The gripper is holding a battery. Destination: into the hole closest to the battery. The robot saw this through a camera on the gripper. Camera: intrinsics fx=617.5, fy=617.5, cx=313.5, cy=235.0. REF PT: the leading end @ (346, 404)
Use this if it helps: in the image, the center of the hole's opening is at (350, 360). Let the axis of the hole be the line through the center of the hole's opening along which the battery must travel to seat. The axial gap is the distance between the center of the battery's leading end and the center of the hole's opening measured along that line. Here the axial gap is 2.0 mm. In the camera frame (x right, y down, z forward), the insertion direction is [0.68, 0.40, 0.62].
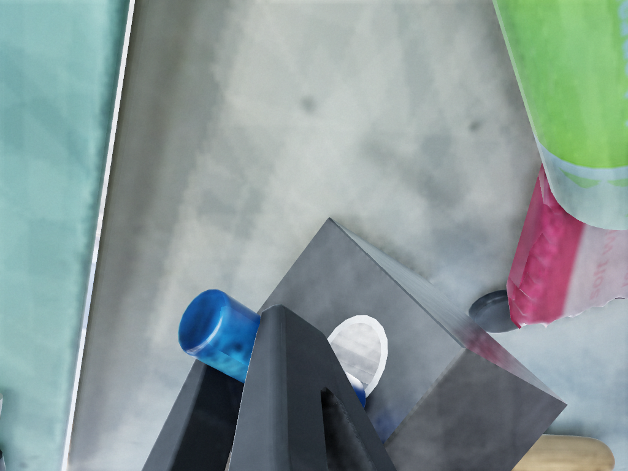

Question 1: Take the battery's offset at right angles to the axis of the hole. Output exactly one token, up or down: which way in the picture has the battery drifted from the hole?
down
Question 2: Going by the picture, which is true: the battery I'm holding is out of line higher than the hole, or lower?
lower
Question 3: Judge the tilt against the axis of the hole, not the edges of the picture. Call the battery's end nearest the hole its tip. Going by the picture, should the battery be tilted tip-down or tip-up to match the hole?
tip-up
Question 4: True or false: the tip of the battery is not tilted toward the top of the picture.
True
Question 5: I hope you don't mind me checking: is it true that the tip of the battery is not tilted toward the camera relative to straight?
Yes
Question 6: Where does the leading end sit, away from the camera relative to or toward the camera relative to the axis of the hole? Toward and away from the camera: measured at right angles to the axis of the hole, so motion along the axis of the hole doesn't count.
Toward
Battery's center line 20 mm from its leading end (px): (286, 371)
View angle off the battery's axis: 36 deg
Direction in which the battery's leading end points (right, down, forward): [0.55, 0.48, 0.68]
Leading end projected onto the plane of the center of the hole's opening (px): (352, 407)
